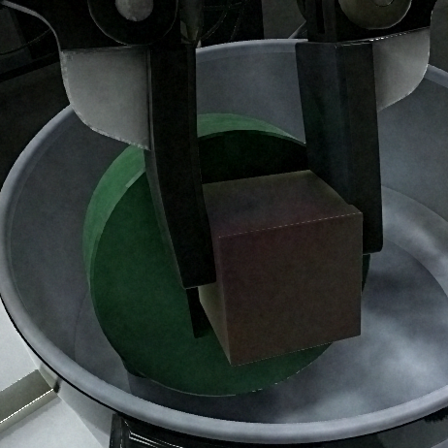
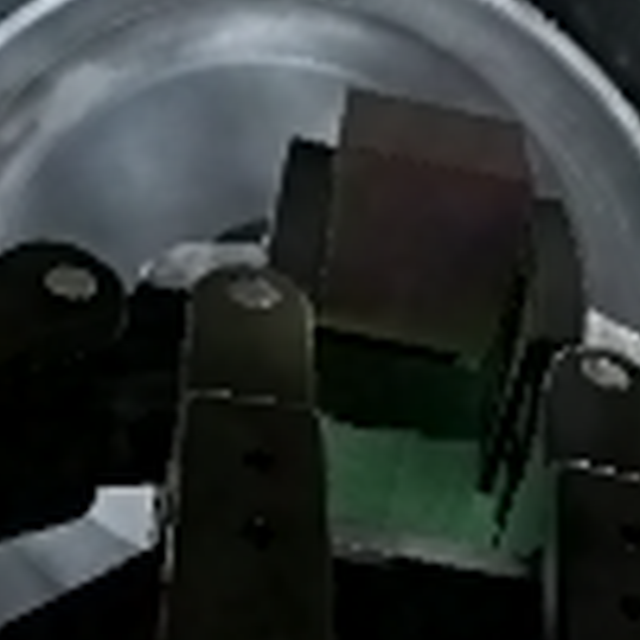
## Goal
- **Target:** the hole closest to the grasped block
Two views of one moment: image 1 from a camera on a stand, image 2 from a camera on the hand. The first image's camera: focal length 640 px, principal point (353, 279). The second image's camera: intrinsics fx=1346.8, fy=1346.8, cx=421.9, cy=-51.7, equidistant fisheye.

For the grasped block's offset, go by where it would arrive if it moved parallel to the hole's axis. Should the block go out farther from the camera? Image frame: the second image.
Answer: Yes

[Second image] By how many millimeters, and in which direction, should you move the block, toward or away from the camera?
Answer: 11.7 mm away from the camera

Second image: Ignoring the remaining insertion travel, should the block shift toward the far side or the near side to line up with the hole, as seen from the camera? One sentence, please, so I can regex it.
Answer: It should shift toward the far side.

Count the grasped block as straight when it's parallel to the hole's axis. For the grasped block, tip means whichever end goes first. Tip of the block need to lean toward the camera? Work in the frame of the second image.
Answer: No
